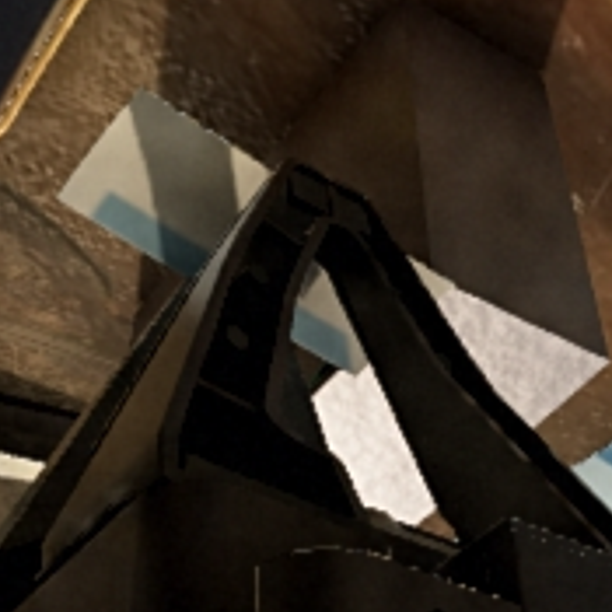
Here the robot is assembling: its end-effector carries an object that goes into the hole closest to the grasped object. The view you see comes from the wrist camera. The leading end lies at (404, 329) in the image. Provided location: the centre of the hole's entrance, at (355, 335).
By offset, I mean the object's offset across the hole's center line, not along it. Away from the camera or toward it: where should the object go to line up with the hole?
Away from it
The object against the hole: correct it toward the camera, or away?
away
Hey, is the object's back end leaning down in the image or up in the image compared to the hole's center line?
up
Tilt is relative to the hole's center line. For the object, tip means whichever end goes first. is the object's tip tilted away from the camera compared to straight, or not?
no
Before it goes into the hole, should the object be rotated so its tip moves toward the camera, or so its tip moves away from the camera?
It should be rotated so its tip moves away from the camera.
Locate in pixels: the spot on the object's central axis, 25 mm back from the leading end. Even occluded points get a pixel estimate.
(256, 239)
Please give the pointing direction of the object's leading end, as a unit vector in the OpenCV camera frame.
[0.80, 0.55, 0.24]
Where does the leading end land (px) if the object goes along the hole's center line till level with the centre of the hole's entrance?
(410, 331)
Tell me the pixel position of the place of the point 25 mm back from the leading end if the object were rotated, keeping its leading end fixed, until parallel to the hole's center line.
(252, 257)
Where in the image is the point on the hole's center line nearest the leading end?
(349, 332)
